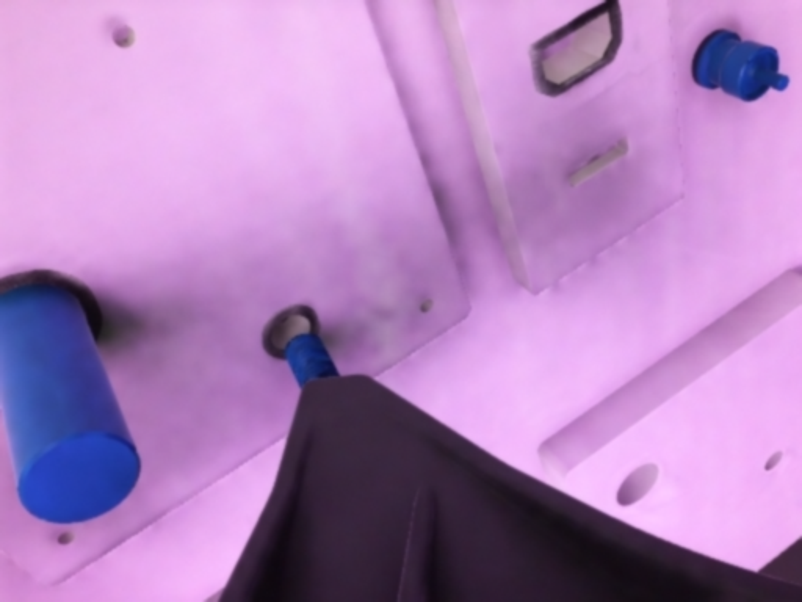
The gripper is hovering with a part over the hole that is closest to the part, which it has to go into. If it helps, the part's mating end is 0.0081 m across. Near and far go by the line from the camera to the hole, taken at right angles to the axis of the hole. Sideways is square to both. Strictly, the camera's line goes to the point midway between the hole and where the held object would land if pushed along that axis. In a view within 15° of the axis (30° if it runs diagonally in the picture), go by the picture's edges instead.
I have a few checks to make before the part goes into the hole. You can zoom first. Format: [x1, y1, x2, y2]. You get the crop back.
[220, 270, 380, 430]
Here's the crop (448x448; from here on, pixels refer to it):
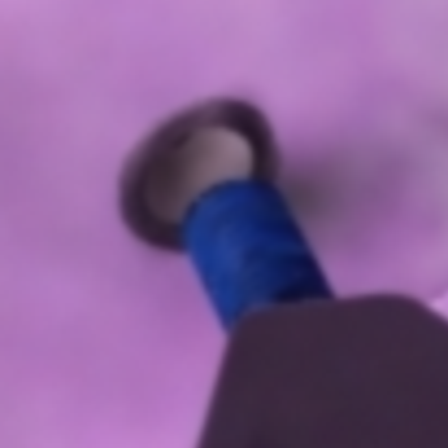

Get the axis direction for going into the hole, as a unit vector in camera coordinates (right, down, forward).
[-0.48, -0.49, 0.73]

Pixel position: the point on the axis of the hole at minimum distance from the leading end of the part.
(217, 202)

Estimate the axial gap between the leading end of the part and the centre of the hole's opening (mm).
3 mm

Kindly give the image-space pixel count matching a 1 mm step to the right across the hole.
13.5

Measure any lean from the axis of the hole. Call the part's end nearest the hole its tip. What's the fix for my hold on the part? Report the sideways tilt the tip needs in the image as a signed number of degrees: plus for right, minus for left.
-6°

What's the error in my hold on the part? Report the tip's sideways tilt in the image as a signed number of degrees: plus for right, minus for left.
6°

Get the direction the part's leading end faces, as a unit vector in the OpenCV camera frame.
[-0.38, -0.53, 0.75]

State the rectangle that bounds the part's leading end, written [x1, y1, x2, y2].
[179, 173, 285, 263]

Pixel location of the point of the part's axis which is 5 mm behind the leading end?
(253, 259)

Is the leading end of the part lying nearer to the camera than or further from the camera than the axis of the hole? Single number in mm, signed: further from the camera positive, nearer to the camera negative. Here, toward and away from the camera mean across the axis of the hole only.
2

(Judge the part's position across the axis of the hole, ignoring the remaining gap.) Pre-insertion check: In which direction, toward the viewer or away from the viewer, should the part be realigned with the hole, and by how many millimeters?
Toward the viewer, 2 mm

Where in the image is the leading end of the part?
(233, 219)

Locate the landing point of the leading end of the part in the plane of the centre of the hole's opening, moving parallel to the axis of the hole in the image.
(216, 195)
